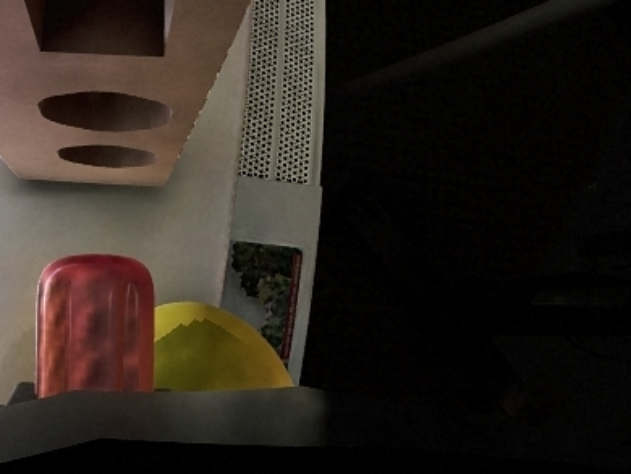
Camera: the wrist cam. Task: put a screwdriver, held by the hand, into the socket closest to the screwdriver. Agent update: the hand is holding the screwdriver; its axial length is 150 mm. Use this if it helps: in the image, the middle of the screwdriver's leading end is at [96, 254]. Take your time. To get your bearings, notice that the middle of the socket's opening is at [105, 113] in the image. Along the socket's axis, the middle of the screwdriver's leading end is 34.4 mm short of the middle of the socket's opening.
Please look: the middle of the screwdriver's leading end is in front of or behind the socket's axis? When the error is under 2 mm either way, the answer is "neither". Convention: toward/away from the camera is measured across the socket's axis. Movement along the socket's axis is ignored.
Behind
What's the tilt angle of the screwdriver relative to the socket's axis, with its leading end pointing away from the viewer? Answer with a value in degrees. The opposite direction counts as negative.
0
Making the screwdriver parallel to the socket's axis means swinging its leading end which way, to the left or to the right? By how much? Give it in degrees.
Right, 3 degrees
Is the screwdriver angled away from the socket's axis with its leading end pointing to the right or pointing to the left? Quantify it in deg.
Left, 3 degrees
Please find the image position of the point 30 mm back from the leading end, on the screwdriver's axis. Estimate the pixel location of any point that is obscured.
[95, 374]
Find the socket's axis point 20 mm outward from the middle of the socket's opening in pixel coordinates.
[100, 193]
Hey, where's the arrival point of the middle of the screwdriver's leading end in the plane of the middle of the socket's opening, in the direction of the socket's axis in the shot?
[105, 120]
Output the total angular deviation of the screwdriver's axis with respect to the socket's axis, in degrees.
3 degrees
